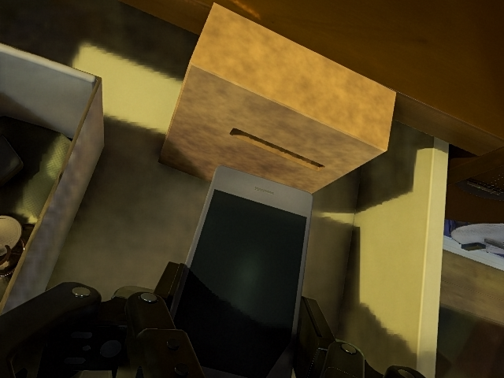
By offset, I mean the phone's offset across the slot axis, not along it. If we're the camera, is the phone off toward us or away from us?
away from us
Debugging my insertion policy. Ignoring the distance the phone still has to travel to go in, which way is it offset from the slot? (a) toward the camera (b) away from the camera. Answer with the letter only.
b
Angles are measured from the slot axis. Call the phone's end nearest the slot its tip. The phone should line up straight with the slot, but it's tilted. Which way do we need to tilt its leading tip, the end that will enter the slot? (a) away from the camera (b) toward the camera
b
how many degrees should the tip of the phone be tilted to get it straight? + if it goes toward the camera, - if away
+14°
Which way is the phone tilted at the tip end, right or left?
Left
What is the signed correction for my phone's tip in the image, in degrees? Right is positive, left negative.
3°
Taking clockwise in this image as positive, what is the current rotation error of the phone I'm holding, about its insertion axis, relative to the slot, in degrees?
-8°
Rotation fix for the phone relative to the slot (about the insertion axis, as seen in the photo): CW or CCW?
CW
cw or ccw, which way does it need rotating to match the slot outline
cw
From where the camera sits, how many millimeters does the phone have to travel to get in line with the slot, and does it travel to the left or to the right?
2.0 mm, to the right
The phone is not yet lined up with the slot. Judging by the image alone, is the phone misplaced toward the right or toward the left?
Toward the left
